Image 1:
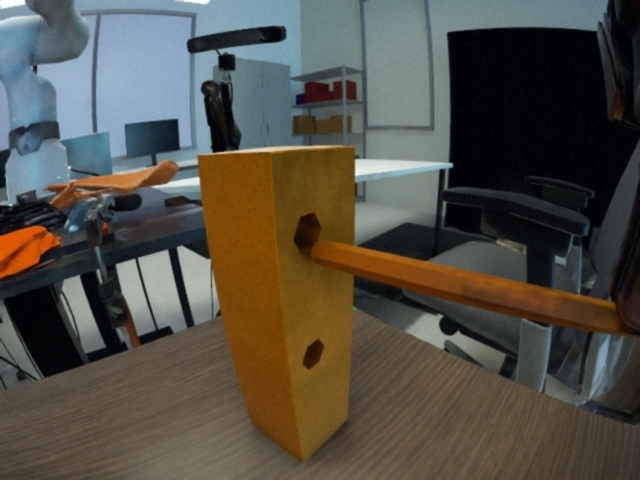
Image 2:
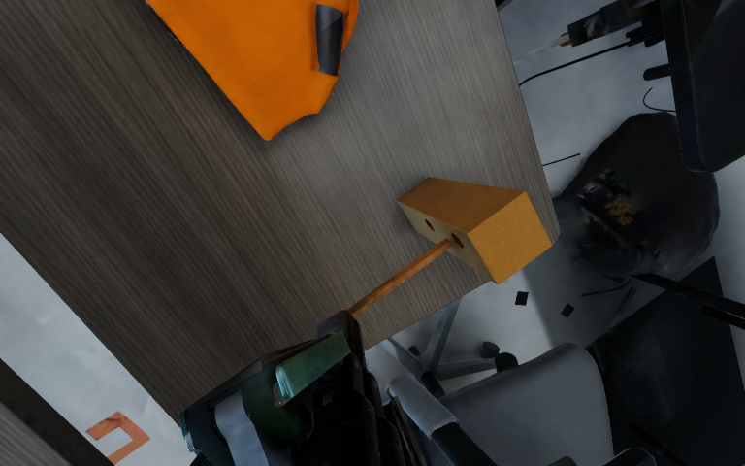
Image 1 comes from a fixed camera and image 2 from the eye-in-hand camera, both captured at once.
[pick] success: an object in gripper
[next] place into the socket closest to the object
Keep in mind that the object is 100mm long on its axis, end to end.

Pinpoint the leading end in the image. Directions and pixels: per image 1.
x=317, y=250

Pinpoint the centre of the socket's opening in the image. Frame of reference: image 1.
x=308, y=233

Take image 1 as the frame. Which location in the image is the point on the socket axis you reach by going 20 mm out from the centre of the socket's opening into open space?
x=367, y=248

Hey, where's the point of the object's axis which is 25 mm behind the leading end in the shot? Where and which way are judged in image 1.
x=395, y=269

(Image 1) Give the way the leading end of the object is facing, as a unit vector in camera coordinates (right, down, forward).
[-0.75, -0.15, 0.64]

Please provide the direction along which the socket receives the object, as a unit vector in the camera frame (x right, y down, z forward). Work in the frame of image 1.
[-0.77, -0.20, 0.60]

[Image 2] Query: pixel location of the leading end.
x=449, y=241

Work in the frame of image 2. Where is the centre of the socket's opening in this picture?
x=457, y=240

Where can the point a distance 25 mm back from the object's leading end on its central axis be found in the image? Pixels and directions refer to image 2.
x=418, y=264

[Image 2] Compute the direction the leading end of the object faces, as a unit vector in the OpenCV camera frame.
[0.81, -0.58, 0.08]

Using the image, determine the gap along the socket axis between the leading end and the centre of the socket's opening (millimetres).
3

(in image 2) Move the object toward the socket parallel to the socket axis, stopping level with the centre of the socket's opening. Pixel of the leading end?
x=453, y=238

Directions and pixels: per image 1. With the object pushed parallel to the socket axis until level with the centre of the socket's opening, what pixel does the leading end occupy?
x=308, y=248

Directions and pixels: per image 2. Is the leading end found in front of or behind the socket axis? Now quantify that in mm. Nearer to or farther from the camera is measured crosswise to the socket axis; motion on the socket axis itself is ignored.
4 mm behind

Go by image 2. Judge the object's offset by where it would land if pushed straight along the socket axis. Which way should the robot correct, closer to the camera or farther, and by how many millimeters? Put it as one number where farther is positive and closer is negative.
-4 mm

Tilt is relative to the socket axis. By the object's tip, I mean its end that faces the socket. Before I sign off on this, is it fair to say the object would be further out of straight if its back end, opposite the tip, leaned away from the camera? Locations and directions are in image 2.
No

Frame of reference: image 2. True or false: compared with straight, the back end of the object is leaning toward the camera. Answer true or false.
true

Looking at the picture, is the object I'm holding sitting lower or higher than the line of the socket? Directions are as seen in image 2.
higher

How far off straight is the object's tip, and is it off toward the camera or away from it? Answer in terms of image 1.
3°, away from the camera

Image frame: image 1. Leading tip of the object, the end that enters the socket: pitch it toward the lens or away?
Toward the lens
